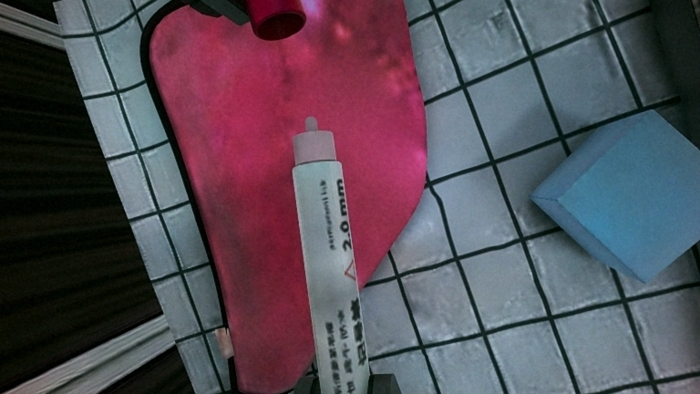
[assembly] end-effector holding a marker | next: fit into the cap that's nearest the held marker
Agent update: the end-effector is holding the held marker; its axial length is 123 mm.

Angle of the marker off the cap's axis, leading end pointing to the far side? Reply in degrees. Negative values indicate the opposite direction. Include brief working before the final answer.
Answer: If it were straight, the marker would be seen about 76° from end-on
It's seen about 74° from end-on
Its tail end leans 76 - 74 = 2° to the near side, so its leading end points to the far side
Answer: 2

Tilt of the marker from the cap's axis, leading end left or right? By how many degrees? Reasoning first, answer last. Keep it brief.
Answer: Leading end at (310, 116)
50 mm back along its center line: (331, 279)
If it were straight, that would be at (360, 271)
The difference has a component of 29.7 px left
At about 3.3 px/mm, that's 29.7 / 3.3 = 9.0 mm
Its tail end leans asin(9.0 / 50) = 10° that way, so its leading end points right
Answer: 10 degrees right

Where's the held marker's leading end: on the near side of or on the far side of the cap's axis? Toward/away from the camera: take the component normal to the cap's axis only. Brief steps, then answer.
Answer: Leading end at (310, 116), cap at (280, 27)
Gap along the axis ≈ 26.7 mm
Pushed straight in, it lands at (283, 34)
Its miss has a component of 7.4 px to the far side
Scale that way ≈ 1.66 px/mm
Offset = 7.4 / 1.66 = 4.5 mm
Answer: Far side
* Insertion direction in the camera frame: [-0.31, -0.95, 0.01]
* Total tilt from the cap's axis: 10 degrees
